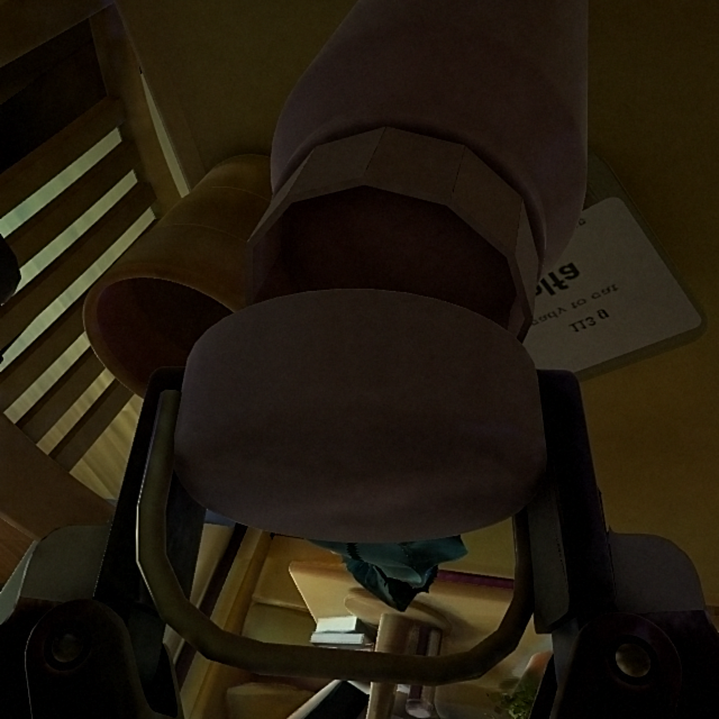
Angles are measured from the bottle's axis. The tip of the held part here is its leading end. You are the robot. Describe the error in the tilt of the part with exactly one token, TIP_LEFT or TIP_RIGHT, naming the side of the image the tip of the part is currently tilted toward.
TIP_LEFT
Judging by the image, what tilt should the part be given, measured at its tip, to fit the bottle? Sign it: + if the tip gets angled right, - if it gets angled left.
14°
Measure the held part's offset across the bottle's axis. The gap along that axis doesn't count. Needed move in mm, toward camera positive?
6.6 mm
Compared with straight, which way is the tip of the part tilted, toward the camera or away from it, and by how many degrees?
Toward the camera, 11°
